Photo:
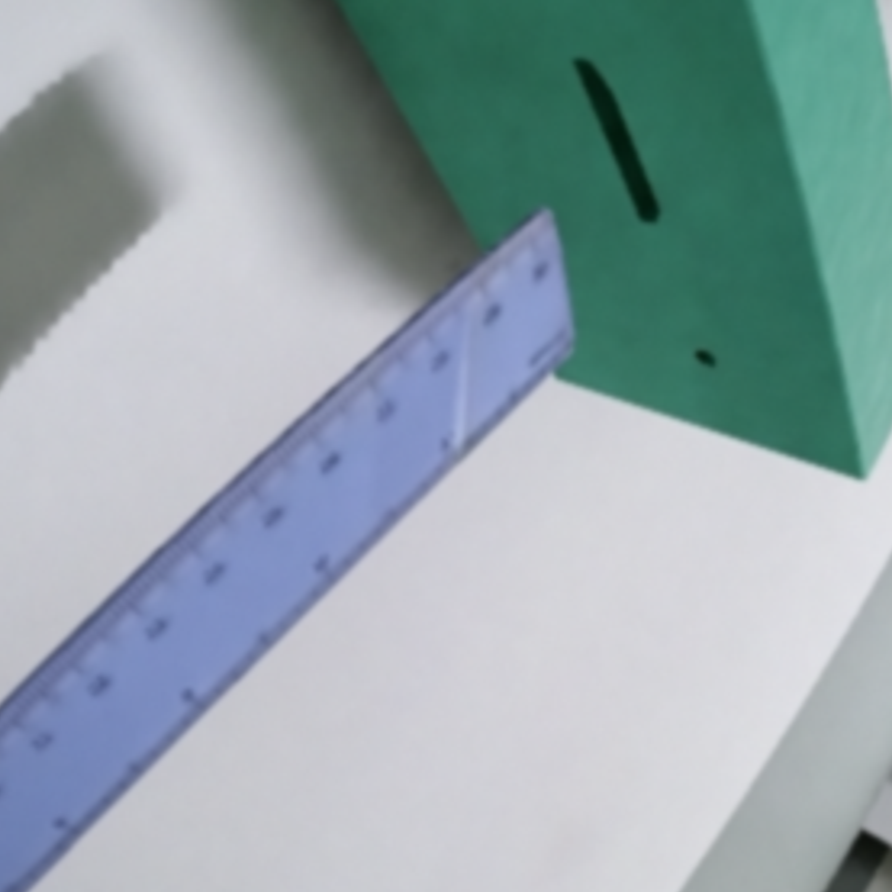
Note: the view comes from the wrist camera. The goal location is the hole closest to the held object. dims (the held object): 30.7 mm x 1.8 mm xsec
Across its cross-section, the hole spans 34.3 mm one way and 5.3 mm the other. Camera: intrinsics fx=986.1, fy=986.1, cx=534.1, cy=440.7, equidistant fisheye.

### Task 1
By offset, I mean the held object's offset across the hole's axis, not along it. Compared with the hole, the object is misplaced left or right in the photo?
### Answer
Right

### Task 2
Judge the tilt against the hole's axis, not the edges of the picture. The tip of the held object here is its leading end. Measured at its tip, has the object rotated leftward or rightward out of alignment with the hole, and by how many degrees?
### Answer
Rightward, 8.7°

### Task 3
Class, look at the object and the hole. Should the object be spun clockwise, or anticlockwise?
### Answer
anticlockwise

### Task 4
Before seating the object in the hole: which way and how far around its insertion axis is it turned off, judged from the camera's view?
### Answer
clockwise 11.0°

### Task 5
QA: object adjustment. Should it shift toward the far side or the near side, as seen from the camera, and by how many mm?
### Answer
Near side, 2 mm
